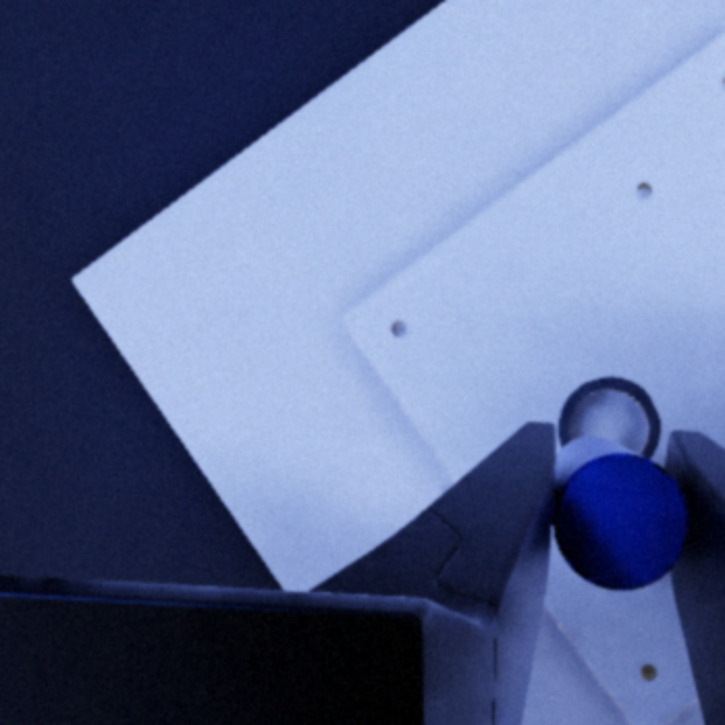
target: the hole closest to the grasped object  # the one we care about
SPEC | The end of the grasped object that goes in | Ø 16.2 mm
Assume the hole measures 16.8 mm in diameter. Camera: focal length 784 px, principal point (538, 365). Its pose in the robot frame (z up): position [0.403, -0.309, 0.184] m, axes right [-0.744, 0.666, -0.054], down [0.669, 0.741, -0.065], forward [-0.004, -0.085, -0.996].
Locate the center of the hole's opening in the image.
(609, 429)
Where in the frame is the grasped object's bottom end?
(592, 480)
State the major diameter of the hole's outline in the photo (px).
81 px
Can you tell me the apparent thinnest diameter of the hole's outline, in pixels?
79 px
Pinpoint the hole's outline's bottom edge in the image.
(609, 469)
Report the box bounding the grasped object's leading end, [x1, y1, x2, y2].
[547, 436, 636, 525]
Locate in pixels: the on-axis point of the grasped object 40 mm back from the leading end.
(613, 509)
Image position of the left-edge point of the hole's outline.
(568, 429)
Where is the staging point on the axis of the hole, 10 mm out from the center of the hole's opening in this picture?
(610, 429)
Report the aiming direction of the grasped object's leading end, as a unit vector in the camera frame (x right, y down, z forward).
[0.00, 0.05, 1.00]
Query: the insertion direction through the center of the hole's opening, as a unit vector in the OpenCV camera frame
[0.05, 0.07, 1.00]
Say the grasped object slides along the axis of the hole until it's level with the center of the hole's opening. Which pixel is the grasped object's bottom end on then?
(590, 470)
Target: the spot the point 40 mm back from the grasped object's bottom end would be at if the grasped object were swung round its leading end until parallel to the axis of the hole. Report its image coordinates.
(597, 505)
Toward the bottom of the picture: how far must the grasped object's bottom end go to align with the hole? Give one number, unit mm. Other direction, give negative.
-8.9
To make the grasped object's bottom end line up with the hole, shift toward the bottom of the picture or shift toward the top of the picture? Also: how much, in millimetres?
up, 8.9 mm
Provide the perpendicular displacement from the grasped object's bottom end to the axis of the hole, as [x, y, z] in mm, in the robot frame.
[-8.9, -4.0, 0.0]
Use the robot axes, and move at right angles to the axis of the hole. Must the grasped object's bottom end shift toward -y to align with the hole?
yes
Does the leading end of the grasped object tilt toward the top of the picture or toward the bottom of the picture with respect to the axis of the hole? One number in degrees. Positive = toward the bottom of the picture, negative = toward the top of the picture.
-1
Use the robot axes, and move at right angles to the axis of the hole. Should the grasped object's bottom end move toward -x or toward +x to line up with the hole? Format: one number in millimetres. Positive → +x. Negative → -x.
-8.9
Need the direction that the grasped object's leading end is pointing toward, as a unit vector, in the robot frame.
[0.03, -0.05, -1.00]
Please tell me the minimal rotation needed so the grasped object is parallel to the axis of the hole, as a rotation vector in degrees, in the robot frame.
[3, 2, 0]
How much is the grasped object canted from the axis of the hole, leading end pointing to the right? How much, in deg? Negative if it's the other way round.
-3
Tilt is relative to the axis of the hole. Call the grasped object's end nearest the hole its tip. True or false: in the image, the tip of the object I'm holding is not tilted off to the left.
False
